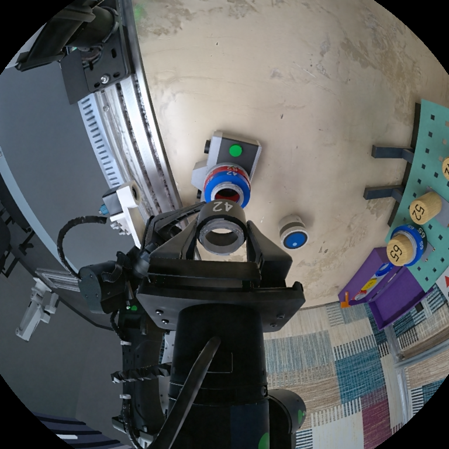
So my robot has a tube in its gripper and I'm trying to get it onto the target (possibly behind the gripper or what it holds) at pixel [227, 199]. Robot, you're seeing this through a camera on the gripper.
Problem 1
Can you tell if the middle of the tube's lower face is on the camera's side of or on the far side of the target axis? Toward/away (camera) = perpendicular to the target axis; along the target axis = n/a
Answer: Camera's side
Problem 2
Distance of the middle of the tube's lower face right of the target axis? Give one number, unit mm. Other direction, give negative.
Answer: -5.1
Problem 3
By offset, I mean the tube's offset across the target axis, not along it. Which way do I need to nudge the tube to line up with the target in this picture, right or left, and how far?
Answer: Right, 5.1 mm
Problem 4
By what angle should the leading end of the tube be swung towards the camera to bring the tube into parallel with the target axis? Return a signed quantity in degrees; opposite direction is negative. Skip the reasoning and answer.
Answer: 0
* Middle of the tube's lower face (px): (222, 218)
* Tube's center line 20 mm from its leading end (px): (221, 230)
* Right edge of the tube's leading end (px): (245, 218)
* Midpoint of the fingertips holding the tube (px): (221, 225)
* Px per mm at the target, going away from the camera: 0.7
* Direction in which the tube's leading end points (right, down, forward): [0.01, -0.65, 0.76]
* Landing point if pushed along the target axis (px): (223, 197)
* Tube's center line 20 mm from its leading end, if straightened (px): (221, 231)
